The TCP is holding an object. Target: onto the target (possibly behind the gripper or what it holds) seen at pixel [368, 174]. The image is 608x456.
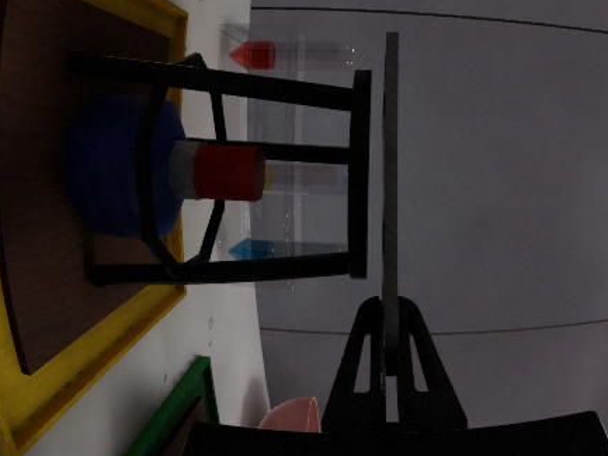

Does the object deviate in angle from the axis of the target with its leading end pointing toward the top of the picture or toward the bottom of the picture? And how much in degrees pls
down, 1°
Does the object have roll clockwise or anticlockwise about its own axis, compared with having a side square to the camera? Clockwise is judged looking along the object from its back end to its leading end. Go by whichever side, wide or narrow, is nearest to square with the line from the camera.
clockwise
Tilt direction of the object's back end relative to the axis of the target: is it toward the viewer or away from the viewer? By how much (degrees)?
toward, 1°
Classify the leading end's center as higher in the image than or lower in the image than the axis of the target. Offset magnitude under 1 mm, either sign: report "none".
lower
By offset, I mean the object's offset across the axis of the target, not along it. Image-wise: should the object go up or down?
Up
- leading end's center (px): (382, 207)
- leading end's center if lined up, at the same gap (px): (384, 174)
